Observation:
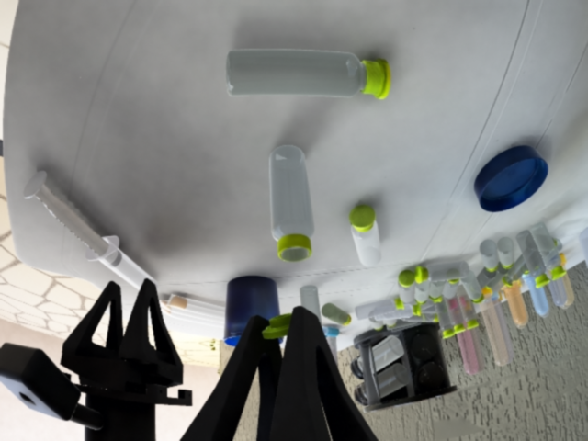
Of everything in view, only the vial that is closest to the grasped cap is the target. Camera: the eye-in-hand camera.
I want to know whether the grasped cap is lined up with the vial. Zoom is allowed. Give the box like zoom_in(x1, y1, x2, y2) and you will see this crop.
zoom_in(190, 190, 340, 340)
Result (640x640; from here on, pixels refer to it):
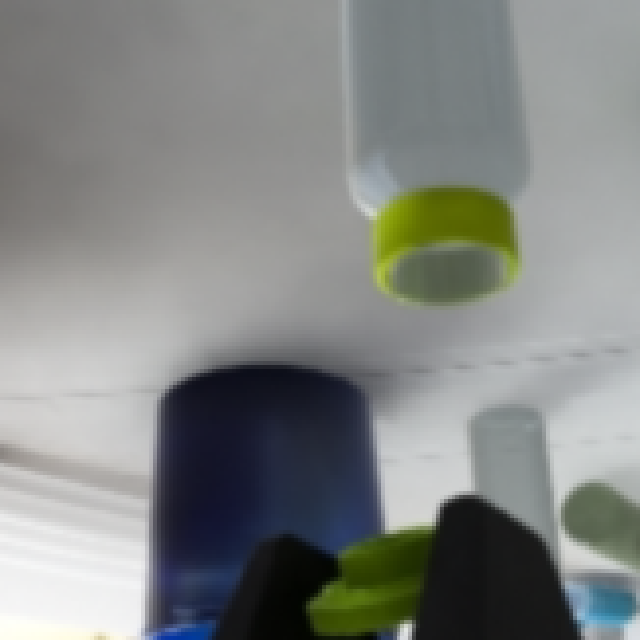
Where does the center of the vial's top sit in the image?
(448, 275)
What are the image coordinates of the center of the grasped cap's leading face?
(387, 539)
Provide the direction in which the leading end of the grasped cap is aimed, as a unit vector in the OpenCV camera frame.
[-0.27, -0.95, 0.17]
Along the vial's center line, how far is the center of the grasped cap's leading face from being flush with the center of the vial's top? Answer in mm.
25.1 mm
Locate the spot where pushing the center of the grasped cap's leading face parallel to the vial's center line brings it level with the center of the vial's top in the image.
(372, 297)
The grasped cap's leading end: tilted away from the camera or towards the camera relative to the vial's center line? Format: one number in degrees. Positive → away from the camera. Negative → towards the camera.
-24.1
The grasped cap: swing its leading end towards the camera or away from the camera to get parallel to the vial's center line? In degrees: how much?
away, 24.1°
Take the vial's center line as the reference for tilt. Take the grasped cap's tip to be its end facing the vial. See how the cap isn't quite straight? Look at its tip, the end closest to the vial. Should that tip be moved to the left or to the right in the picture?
Right
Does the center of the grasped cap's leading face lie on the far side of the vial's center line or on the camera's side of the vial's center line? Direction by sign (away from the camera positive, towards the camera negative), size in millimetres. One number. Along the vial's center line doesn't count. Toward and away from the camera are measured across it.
+3.5
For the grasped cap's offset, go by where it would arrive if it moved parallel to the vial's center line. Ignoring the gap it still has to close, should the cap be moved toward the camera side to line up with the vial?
Yes
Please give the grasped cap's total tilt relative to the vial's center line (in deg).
26.5°
